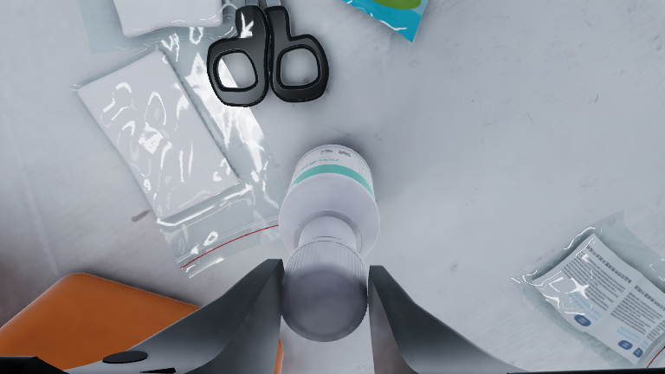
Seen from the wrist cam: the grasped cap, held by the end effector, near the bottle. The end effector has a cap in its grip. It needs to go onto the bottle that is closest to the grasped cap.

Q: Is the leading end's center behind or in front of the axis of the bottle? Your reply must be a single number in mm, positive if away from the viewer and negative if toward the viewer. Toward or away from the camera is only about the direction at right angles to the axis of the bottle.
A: -2.6
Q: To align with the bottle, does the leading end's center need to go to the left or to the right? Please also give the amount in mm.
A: 0.1 mm left
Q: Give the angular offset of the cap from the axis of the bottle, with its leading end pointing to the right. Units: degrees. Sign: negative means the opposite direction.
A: 0
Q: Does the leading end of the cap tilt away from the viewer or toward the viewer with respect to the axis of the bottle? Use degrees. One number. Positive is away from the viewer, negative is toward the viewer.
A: +4
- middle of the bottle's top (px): [326, 264]
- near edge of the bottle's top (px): [328, 235]
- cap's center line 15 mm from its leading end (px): [323, 296]
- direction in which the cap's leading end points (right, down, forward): [0.03, -0.26, 0.97]
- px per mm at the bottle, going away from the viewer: 2.4
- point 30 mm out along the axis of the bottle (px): [322, 310]
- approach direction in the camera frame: [0.02, -0.32, 0.95]
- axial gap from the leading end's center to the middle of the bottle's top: 12.8 mm
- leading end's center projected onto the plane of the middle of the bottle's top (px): [326, 257]
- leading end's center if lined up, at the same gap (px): [324, 281]
